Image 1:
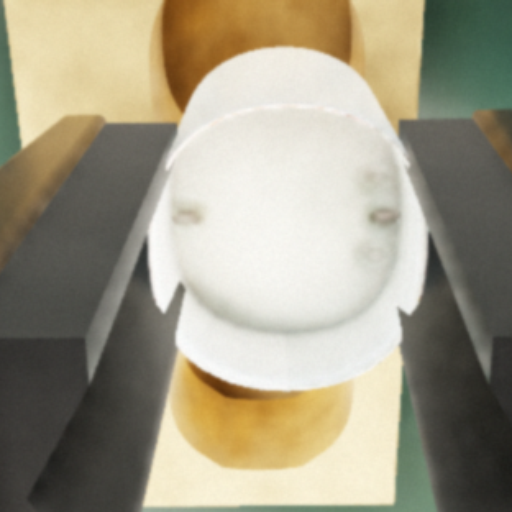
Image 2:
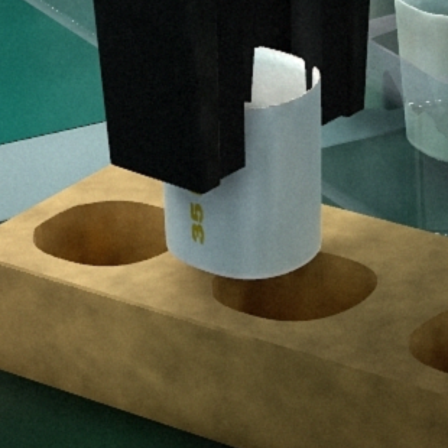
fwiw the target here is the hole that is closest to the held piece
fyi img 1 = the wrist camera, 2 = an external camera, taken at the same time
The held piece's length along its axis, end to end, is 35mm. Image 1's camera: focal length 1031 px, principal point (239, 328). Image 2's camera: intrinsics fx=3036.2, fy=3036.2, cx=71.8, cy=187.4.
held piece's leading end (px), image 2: (242, 246)
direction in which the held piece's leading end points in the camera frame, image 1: [0.02, -0.41, 0.91]
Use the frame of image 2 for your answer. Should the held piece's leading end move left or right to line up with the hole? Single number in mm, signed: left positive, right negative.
-9
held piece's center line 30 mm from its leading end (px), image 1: (286, 241)
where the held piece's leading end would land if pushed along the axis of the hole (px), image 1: (280, 148)
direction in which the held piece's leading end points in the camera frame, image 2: [0.05, 0.90, 0.44]
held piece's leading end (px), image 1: (282, 164)
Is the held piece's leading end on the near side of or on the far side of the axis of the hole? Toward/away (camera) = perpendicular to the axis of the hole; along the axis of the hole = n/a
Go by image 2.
far side
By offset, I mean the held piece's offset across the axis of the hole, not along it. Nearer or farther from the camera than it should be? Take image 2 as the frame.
farther
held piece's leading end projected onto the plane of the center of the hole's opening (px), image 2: (245, 279)
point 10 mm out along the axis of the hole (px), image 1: (257, 102)
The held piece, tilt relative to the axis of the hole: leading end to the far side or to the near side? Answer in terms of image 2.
far side
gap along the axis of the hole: 7 mm
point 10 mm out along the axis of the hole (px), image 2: (288, 236)
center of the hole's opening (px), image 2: (292, 284)
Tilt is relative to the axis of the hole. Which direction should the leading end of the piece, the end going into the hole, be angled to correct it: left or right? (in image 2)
right
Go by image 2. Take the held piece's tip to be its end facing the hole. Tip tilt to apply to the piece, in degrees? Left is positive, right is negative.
-3.1°
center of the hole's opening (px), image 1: (256, 81)
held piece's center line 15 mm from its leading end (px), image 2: (239, 175)
